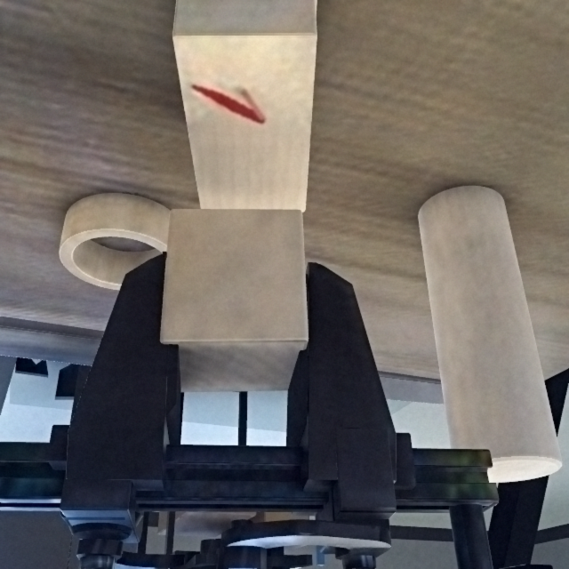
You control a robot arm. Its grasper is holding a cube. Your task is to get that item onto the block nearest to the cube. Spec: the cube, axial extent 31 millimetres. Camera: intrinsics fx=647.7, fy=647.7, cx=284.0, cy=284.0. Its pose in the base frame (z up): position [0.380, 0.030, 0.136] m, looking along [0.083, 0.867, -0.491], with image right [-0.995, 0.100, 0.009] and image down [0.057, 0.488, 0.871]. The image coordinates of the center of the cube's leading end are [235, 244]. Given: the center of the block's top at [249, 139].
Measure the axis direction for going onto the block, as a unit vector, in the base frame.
[0.00, 0.00, -1.00]
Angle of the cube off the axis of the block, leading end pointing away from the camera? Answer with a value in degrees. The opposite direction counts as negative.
0
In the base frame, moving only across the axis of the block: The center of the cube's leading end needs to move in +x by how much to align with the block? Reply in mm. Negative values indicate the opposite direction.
-4.3
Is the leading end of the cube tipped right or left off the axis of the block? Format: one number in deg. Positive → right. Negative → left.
0
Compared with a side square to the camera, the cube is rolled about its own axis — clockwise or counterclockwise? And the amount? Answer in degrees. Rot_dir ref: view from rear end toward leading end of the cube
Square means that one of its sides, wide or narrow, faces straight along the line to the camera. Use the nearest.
1° counterclockwise
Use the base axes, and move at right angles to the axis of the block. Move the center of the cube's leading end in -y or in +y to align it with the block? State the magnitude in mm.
9.8 mm -y
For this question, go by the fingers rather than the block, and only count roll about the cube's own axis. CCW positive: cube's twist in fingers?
+3°
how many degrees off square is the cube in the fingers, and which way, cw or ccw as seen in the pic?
3° ccw
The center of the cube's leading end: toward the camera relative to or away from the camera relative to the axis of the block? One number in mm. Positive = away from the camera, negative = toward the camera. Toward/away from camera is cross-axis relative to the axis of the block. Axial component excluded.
10.4
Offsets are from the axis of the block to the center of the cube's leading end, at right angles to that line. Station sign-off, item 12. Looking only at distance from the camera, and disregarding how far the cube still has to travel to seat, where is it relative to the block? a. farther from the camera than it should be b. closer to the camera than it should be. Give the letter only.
a
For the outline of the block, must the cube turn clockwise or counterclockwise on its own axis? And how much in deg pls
3° counterclockwise
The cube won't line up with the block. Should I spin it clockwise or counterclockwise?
Spin it 3° counterclockwise.
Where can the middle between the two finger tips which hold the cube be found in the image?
[237, 289]
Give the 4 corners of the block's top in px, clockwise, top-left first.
[170, 34], [319, 35], [305, 213], [200, 213]
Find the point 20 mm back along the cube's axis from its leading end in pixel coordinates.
[233, 322]
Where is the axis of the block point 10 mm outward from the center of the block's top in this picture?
[249, 172]
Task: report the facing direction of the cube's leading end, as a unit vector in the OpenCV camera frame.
[-0.01, -0.87, 0.49]
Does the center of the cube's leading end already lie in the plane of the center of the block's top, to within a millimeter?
no
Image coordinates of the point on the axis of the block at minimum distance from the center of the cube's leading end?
[248, 219]
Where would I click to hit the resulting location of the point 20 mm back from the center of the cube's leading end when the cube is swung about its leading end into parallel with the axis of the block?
[233, 321]
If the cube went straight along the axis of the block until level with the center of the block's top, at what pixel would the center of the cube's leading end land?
[238, 167]
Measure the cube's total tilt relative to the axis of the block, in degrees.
0
